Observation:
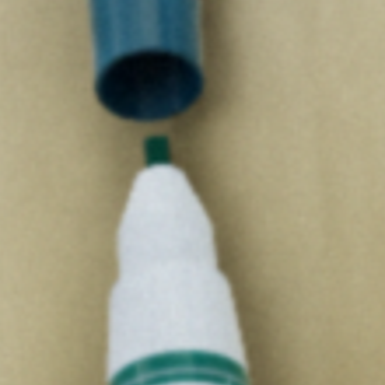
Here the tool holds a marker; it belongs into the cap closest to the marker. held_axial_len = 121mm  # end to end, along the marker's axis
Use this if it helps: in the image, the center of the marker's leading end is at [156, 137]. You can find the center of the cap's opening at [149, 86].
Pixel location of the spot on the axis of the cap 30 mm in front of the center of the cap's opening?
[165, 291]
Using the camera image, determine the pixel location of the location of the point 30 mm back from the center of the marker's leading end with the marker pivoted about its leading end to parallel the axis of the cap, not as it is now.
[172, 343]
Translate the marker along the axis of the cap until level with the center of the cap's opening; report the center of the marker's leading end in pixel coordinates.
[153, 96]
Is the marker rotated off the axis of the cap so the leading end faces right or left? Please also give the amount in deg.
0 degrees
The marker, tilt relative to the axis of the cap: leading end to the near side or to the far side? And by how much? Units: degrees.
Far side, 3 degrees
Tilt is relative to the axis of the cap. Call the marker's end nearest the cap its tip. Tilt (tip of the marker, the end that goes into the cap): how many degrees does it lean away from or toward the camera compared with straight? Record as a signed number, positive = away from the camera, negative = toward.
3°
